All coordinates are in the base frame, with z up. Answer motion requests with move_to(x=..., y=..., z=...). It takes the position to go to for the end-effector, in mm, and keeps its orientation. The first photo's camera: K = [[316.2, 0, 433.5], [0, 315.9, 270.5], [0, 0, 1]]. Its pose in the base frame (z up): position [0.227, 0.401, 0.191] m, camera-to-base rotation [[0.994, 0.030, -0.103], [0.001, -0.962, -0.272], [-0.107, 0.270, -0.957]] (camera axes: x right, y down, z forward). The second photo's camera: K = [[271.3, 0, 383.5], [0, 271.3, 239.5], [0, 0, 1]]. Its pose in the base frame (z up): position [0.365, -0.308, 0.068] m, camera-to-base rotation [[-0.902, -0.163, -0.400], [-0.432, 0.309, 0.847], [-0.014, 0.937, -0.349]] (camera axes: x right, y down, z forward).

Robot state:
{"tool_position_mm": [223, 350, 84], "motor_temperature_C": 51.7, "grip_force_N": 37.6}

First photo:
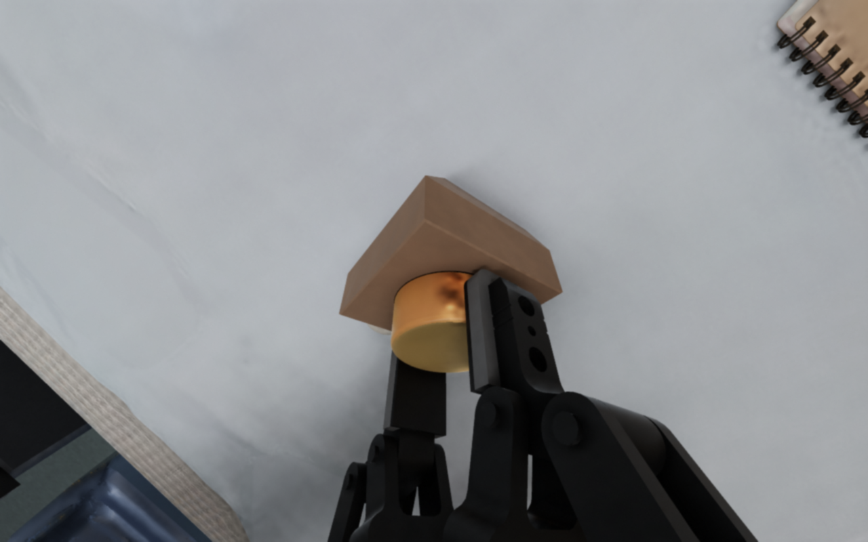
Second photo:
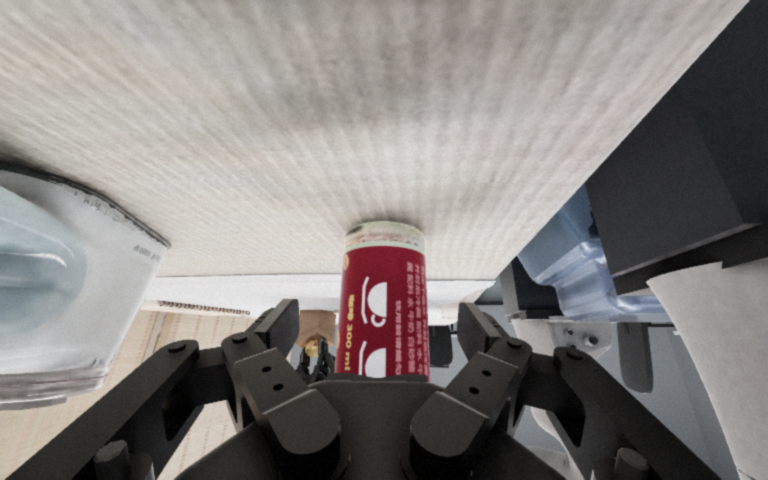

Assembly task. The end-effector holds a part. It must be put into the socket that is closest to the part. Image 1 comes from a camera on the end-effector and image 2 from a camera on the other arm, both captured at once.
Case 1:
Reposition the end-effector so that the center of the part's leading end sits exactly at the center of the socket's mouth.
move_to(x=223, y=350, z=83)
